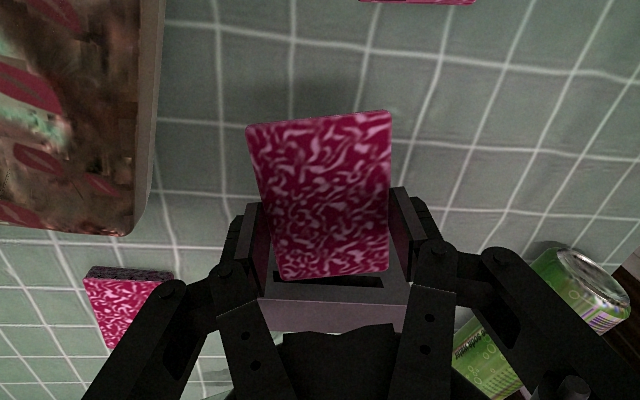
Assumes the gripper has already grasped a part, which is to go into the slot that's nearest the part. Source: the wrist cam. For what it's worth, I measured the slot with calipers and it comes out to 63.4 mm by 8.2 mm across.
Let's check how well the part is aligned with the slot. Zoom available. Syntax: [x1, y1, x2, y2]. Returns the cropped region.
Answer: [240, 80, 500, 340]
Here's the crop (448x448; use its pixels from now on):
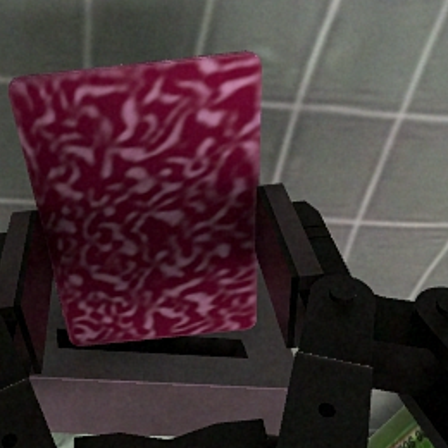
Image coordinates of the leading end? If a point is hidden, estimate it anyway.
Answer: (161, 337)
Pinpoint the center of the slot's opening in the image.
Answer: (153, 343)
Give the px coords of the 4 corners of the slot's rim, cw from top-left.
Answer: (56, 328), (243, 339), (248, 358), (55, 348)
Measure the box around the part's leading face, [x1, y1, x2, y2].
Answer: [73, 326, 252, 349]
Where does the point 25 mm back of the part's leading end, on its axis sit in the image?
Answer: (154, 277)
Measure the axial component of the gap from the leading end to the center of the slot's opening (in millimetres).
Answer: 10.3
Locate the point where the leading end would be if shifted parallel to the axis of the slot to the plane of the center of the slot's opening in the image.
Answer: (155, 359)
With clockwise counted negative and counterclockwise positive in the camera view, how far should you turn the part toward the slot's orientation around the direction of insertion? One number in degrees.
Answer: +1.6°
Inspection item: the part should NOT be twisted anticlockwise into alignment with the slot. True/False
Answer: False
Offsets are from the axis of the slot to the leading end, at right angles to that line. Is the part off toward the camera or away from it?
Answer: toward
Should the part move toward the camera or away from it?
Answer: away
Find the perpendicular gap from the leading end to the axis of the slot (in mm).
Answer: 6.5
